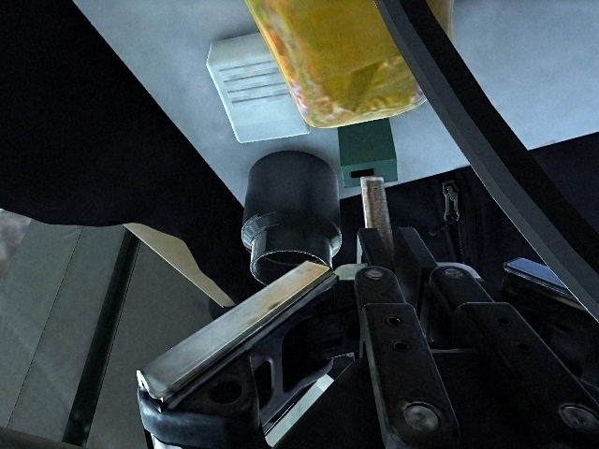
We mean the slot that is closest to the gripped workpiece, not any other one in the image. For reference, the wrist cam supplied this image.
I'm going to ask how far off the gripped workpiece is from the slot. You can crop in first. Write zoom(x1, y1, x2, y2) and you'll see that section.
zoom(320, 130, 450, 260)
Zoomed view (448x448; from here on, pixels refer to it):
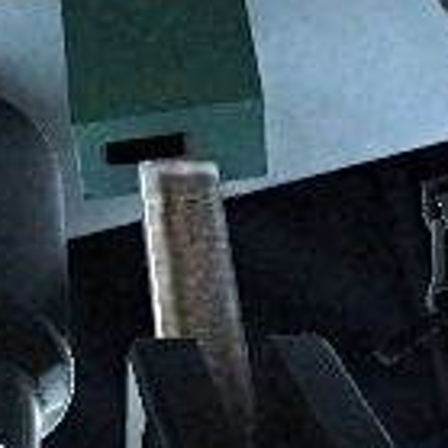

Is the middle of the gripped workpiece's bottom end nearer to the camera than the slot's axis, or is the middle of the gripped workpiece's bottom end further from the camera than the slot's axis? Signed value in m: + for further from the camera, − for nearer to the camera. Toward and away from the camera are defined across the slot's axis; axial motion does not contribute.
-0.0042

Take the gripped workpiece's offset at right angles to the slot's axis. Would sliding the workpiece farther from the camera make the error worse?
No

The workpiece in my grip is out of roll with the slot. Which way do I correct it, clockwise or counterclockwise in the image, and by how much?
Counterclockwise, by 11°.

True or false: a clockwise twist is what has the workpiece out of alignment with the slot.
True

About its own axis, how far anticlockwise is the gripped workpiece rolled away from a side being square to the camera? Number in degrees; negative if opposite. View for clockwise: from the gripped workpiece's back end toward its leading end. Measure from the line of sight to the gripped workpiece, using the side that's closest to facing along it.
-12
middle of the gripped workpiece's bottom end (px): [176, 167]
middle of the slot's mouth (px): [146, 149]
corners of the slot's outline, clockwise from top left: [103, 143], [186, 131], [189, 155], [107, 166]
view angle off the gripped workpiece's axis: 48°
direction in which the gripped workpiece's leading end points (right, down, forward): [0.00, -0.80, 0.60]

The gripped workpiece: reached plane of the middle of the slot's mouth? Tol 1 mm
no
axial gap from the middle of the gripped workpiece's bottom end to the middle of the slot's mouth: 0.0081 m
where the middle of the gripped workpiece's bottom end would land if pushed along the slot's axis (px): [170, 124]
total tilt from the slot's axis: 1°
